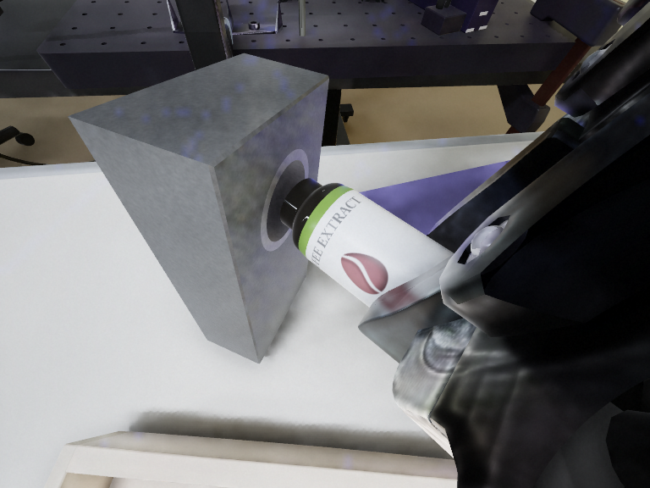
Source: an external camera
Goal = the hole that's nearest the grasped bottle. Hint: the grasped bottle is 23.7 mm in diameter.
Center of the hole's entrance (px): (287, 202)
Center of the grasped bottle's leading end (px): (298, 201)
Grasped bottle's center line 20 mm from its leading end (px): (351, 239)
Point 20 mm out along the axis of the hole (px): (348, 223)
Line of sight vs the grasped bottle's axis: 63°
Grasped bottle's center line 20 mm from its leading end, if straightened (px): (361, 223)
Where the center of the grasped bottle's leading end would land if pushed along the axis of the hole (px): (287, 197)
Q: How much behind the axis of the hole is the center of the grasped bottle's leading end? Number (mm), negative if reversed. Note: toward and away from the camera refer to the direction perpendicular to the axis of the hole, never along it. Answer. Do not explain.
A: -2
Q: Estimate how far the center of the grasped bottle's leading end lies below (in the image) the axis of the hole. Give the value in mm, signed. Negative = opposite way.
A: -1
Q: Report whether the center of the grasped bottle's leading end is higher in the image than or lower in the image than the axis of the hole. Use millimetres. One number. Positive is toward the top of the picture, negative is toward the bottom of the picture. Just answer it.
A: 1
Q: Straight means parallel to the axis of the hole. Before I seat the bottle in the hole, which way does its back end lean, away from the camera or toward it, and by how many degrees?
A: Toward the camera, by 11 degrees.
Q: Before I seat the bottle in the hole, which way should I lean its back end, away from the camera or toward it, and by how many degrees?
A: Away from the camera, by 11 degrees.
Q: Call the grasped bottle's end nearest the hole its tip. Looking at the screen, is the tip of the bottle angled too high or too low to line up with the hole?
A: Too high
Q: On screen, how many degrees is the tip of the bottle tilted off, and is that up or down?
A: 15°, up
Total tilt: 18°
